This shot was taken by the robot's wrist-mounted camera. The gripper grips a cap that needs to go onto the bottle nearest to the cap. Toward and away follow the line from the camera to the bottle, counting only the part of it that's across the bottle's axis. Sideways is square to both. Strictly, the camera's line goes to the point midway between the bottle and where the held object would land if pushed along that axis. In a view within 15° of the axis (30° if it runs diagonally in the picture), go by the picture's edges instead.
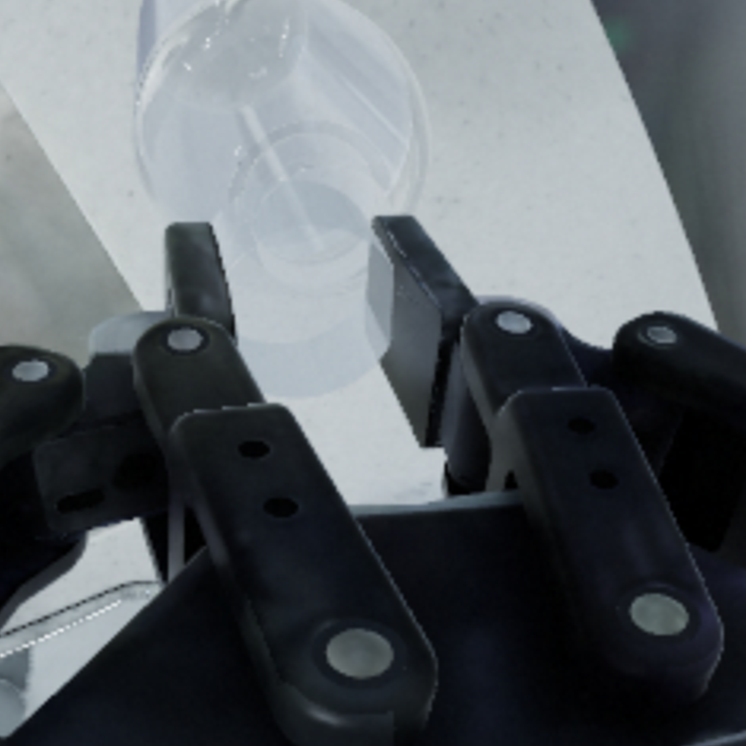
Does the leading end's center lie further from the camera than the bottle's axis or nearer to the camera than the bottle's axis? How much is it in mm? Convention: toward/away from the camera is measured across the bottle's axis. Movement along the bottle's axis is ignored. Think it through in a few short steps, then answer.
Leading end at [287, 264], bottle at [312, 204]
Gap along the axis ≈ 37.1 mm
Pushed straight on, it lands at [264, 197]
Its miss has a component of 25.3 px nearer to the camera
Scale that way ≈ 4.85 px/mm
Offset = 25.3 / 4.85 = 5.2 mm
Answer: 5.2 mm nearer
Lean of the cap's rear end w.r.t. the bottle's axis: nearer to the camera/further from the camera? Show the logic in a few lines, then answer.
If it were straight, the cap would be seen about 22° from end-on
It's seen about 28° from end-on
Its rear end leans 28 - 22 = 6° further from the camera, so its leading end points nearer to the camera
Answer: further
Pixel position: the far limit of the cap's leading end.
[317, 335]
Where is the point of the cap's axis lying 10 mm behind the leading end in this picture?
[297, 293]
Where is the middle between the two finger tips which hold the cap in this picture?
[286, 267]
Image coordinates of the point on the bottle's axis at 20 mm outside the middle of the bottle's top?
[328, 237]
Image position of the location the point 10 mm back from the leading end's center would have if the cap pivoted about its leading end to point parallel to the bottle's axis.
[295, 287]
